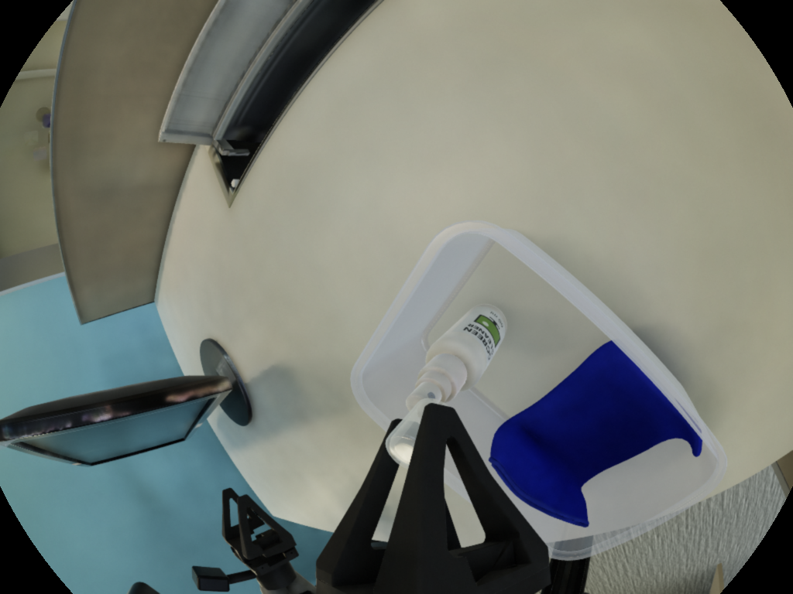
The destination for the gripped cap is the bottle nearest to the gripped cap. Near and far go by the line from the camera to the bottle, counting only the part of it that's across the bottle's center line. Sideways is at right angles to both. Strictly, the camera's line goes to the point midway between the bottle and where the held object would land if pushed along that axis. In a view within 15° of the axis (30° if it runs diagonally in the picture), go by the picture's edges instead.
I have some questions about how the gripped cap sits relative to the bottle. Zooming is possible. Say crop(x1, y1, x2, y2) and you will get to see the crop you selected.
crop(380, 360, 510, 490)
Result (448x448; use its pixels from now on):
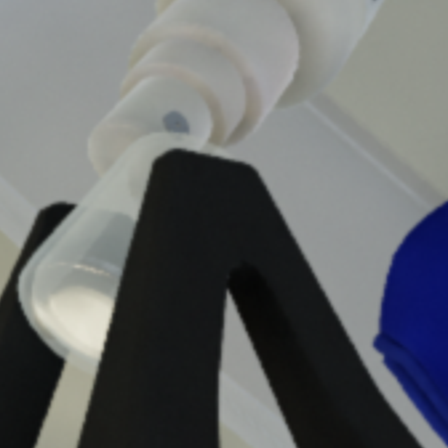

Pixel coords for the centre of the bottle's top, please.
(127, 162)

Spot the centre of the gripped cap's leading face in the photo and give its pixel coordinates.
(192, 194)

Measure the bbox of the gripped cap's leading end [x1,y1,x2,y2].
[122, 129, 267, 254]

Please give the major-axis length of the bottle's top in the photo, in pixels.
95

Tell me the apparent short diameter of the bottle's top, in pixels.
68

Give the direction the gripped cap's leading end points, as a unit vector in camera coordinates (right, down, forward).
[0.53, -0.30, 0.79]

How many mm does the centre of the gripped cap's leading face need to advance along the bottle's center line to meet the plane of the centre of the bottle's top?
2.4 mm

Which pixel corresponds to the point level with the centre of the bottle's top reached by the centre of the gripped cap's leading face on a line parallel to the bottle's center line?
(200, 184)

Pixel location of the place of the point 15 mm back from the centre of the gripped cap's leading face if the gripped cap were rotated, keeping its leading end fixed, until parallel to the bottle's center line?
(141, 260)

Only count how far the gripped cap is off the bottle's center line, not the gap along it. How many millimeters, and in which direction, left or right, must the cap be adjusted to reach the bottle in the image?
9.8 mm, left

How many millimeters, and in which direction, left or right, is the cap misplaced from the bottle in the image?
9.8 mm, right

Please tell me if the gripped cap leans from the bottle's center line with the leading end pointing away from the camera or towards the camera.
Towards

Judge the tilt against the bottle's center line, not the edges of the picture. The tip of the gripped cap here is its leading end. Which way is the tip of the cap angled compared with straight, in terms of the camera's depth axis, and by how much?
Toward the camera, 3.6°

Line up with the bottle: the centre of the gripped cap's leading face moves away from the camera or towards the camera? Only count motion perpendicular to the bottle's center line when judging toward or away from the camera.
Away

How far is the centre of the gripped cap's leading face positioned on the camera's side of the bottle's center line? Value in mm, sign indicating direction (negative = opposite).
5.2
